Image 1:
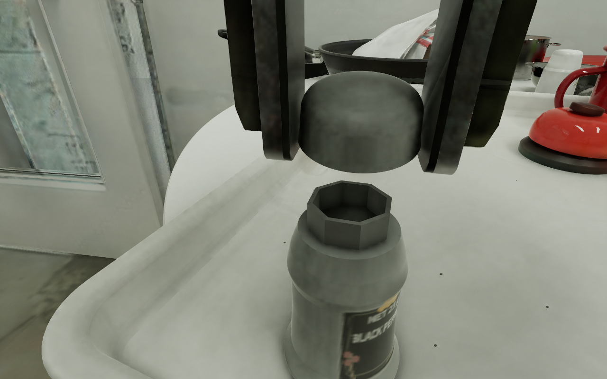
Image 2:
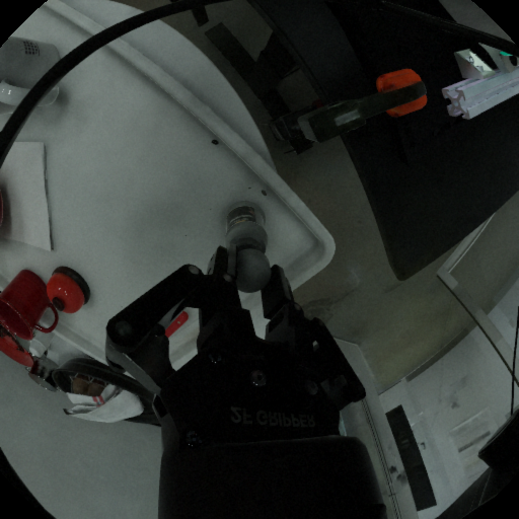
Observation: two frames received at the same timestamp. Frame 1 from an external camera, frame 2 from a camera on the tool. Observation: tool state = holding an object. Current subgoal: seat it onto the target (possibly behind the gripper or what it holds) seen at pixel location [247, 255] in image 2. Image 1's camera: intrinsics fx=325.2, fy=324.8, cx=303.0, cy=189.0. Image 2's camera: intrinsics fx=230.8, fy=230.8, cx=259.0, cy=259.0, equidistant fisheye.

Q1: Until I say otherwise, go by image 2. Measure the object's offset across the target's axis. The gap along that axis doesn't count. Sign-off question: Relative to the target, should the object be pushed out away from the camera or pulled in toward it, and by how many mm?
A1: Out away from the camera, 1.8 mm
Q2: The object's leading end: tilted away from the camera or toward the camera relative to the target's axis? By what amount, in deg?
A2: away, 10 degrees
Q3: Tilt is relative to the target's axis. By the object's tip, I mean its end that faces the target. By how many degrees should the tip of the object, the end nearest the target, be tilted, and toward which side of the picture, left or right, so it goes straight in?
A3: 6° to the right
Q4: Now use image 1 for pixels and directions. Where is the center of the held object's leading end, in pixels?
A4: (358, 135)
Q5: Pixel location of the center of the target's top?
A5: (350, 200)
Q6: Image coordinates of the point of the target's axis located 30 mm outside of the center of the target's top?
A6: (356, 96)
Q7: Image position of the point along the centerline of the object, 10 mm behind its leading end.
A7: (361, 99)
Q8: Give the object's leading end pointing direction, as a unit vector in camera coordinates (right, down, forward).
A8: [0.03, 0.75, 0.66]
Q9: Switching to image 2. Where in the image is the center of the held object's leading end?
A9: (248, 269)
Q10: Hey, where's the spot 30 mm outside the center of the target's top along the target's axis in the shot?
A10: (249, 279)
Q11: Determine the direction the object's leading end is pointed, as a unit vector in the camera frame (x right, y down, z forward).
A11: [-0.19, -0.40, 0.90]
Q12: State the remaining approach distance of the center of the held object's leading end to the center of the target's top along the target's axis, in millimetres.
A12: 20.4 mm
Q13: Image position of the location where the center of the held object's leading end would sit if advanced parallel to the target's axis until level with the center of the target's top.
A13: (247, 253)
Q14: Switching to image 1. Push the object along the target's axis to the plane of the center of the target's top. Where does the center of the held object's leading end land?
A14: (353, 203)
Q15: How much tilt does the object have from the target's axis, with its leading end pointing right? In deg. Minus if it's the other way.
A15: -1
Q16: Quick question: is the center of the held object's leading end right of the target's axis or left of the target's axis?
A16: right
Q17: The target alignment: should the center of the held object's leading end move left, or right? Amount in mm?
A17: left, 1.0 mm
